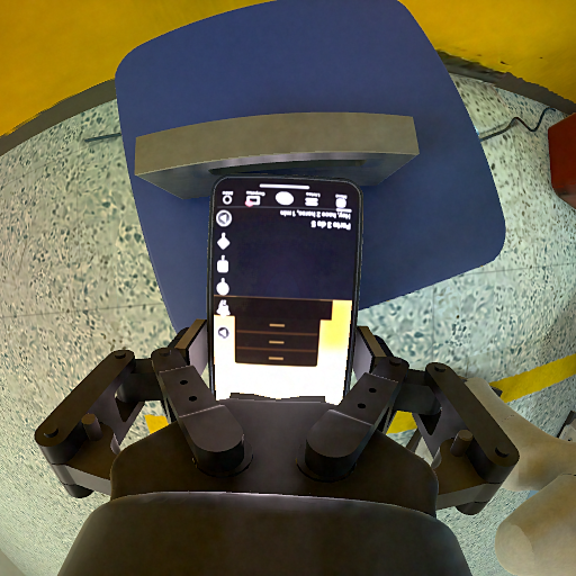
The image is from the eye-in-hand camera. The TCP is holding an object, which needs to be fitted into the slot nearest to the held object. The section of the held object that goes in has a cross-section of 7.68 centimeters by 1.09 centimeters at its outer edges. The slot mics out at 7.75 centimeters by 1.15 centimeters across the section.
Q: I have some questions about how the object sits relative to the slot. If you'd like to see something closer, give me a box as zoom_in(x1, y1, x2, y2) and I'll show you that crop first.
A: zoom_in(170, 140, 480, 450)
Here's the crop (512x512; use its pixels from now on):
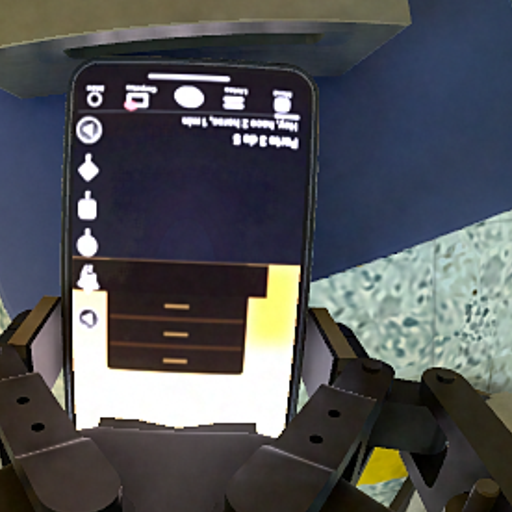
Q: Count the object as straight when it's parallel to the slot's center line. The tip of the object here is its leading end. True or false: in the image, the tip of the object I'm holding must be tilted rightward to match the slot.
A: False
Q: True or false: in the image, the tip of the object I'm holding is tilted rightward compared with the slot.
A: True
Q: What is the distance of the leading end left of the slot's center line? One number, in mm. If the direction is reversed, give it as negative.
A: 0.3
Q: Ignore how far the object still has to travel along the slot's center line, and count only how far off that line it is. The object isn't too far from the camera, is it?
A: Yes, it is.
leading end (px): [194, 60]
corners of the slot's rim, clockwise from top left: [61, 49], [327, 33], [317, 44], [70, 59]
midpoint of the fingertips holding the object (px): [183, 326]
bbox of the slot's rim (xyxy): [61, 33, 327, 59]
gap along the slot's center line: 4.1 mm
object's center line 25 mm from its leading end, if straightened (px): [200, 139]
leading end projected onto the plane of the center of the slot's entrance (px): [194, 47]
